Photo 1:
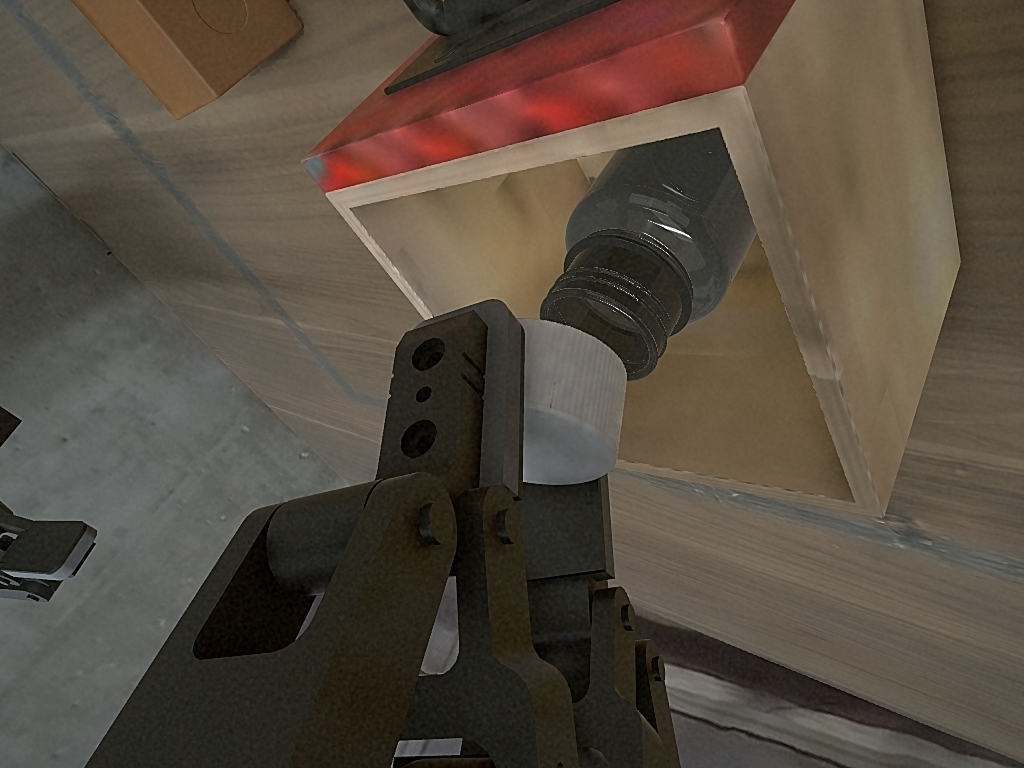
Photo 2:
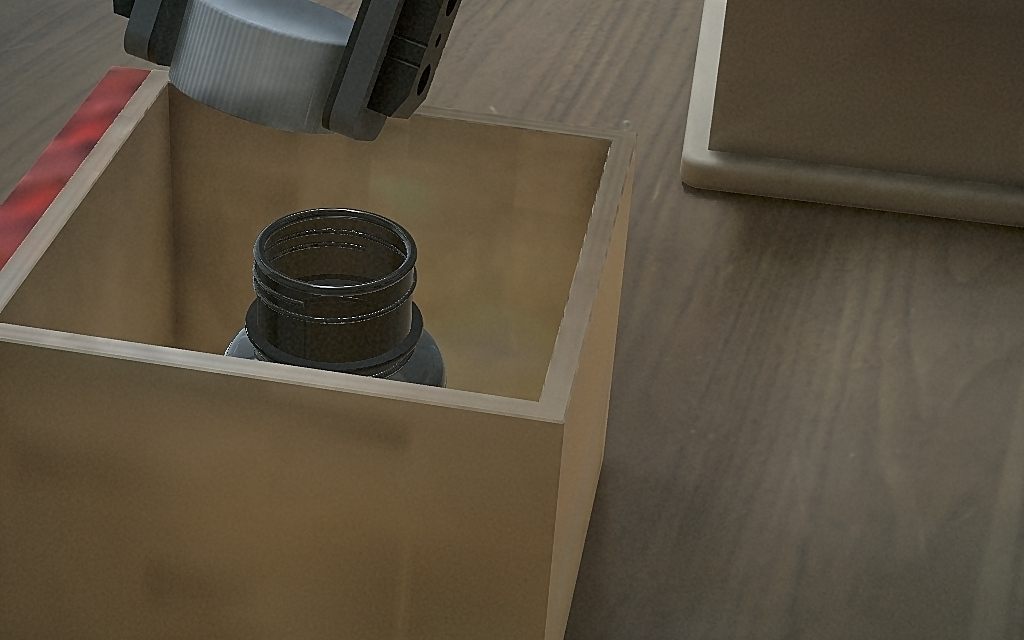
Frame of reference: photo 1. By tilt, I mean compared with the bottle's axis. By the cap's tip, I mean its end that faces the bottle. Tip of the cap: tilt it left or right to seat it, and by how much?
Right by 19°
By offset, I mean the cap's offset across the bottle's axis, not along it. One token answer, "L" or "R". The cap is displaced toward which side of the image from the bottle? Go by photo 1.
L
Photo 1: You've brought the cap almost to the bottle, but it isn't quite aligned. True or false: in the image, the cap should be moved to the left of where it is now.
False
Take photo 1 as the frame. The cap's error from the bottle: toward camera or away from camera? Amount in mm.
Toward camera, 18.7 mm.
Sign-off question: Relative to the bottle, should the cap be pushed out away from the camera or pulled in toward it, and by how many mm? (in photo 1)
Out away from the camera, 18.7 mm
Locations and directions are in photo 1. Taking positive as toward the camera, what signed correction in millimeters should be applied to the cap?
-18.7 mm
